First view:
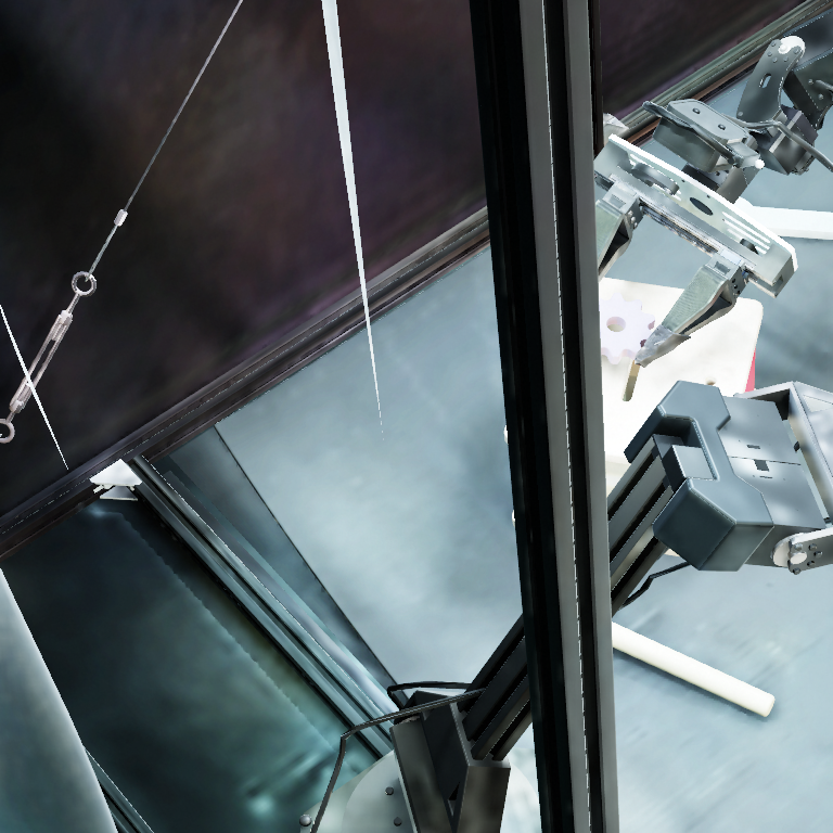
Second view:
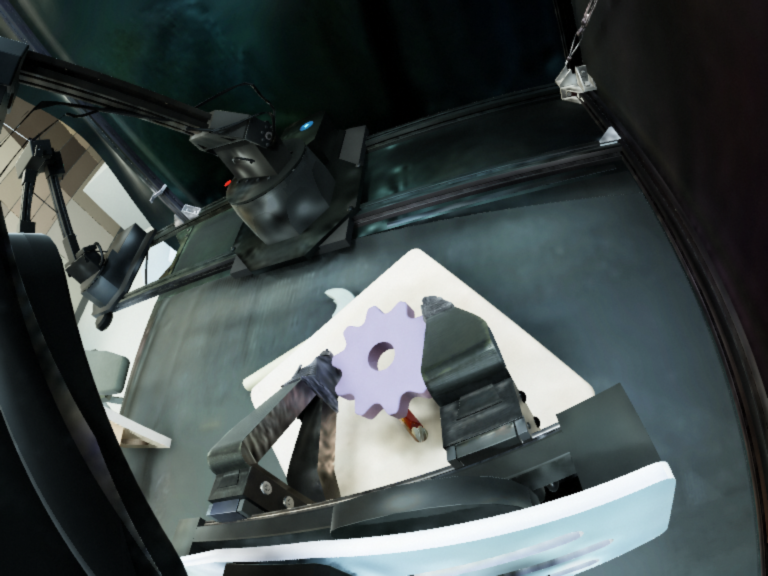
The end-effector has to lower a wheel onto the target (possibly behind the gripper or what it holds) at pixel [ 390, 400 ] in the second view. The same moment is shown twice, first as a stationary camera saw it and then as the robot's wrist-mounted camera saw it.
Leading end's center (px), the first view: (615, 331)
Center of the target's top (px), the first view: (635, 367)
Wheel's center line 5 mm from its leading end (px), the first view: (615, 327)
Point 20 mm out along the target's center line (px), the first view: (634, 349)
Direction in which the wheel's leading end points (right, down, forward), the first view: [-0.03, 0.58, 0.81]
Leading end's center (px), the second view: (390, 362)
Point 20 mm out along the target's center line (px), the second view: (374, 387)
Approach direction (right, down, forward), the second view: [0.40, 0.56, 0.73]
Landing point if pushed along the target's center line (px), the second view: (414, 386)
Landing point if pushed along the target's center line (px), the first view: (616, 360)

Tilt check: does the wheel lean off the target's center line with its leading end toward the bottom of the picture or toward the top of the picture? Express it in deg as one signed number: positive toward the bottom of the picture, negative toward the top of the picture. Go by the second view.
-3.6

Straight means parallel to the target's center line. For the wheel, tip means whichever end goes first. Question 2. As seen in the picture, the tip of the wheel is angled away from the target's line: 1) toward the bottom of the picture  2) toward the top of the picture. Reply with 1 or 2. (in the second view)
2

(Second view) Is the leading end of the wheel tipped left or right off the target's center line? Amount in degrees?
5.2° right

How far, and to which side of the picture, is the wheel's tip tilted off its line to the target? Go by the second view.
5.2° to the right

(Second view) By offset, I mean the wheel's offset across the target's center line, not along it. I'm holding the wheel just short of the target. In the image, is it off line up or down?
up

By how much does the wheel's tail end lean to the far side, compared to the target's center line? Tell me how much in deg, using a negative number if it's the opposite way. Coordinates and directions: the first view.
-1.5

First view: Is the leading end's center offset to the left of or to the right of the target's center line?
Left
